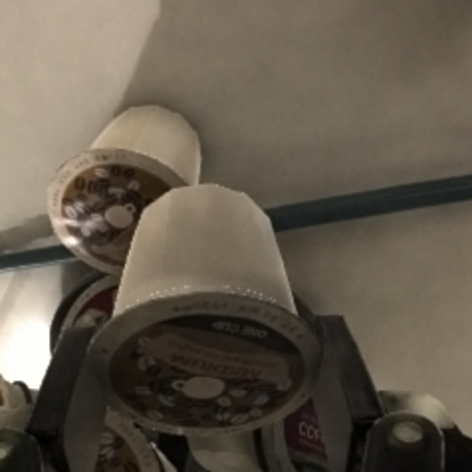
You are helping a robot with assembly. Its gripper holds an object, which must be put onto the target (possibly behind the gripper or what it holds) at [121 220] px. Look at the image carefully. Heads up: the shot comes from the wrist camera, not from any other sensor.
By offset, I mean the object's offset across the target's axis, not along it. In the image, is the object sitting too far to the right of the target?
Yes

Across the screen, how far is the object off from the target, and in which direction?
23.9 mm to the right

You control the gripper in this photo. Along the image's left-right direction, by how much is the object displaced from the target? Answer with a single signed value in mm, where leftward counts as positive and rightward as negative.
-23.9 mm

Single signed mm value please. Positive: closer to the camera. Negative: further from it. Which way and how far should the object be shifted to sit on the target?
-17.4

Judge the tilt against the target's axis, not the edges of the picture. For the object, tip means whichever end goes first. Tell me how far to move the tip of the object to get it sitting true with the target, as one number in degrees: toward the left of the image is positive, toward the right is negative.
-8.5°
